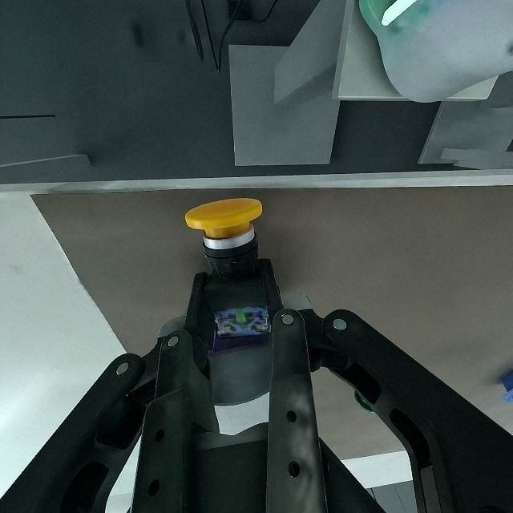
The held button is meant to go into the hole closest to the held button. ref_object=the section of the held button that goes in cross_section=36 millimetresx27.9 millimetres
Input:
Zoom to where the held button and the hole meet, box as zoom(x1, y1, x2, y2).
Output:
zoom(140, 180, 360, 400)
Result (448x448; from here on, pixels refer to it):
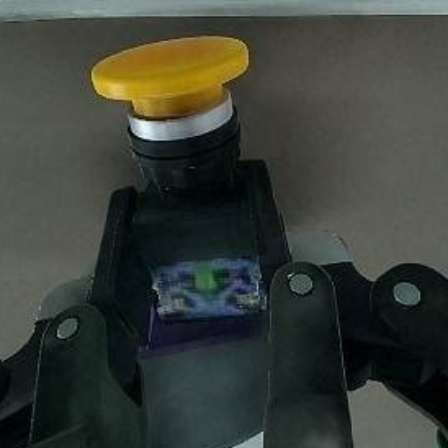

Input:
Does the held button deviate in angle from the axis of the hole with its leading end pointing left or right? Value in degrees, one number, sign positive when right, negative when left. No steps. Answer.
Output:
1

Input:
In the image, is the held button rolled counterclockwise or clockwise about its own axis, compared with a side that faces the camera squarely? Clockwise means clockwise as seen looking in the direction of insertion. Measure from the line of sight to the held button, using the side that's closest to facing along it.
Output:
Clockwise

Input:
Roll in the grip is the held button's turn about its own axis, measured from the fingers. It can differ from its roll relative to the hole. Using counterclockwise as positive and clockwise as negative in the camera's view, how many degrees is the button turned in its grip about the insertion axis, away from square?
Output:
-4°

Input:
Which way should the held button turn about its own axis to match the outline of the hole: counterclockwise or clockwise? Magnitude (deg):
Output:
Counterclockwise, 10 degrees

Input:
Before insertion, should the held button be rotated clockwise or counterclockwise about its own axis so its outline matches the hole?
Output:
Counterclockwise

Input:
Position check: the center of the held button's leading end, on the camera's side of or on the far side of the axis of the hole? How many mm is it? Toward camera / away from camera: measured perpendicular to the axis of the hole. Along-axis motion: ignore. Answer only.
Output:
Camera's side, 3.2 mm

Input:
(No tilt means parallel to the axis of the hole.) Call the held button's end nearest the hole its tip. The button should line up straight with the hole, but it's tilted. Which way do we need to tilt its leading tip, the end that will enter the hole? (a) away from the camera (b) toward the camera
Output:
a

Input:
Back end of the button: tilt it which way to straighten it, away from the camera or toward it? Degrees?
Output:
Toward the camera, 5°
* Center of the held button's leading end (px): (217, 286)
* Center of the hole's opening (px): (191, 299)
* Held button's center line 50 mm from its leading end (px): (189, 152)
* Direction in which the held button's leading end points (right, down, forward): [0.13, 0.88, 0.46]
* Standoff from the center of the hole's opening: 6.9 mm
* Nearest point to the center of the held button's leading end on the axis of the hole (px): (188, 286)
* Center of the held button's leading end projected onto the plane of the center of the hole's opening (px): (219, 300)
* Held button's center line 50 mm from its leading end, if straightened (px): (195, 160)
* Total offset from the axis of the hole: 9.7 mm
